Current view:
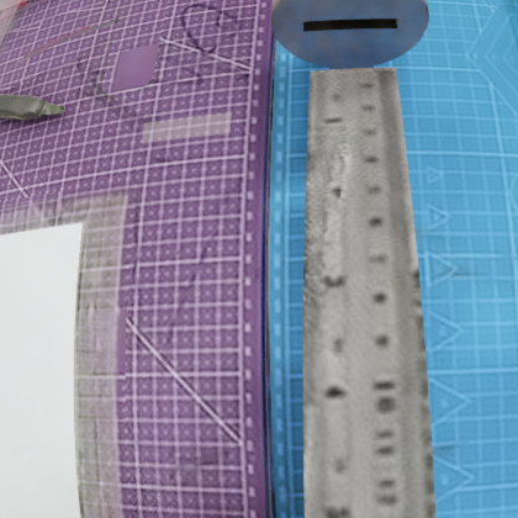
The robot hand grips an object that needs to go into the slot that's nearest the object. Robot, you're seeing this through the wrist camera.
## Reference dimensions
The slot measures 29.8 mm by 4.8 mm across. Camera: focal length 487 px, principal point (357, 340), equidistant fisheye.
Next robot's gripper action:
Tilt the object's back end 13° farther from the camera, pivoting on its leading end. Shift the object 4.1 mm closer to the camera. Then slide it straight in.
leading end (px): (353, 69)
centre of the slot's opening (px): (350, 24)
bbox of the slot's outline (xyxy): [302, 18, 398, 31]
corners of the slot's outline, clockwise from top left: (302, 21), (398, 18), (397, 28), (303, 31)
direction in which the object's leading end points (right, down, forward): [-0.03, -0.95, 0.32]
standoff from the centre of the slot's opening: 16.2 mm
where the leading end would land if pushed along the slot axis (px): (351, 32)
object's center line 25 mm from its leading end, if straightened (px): (356, 137)
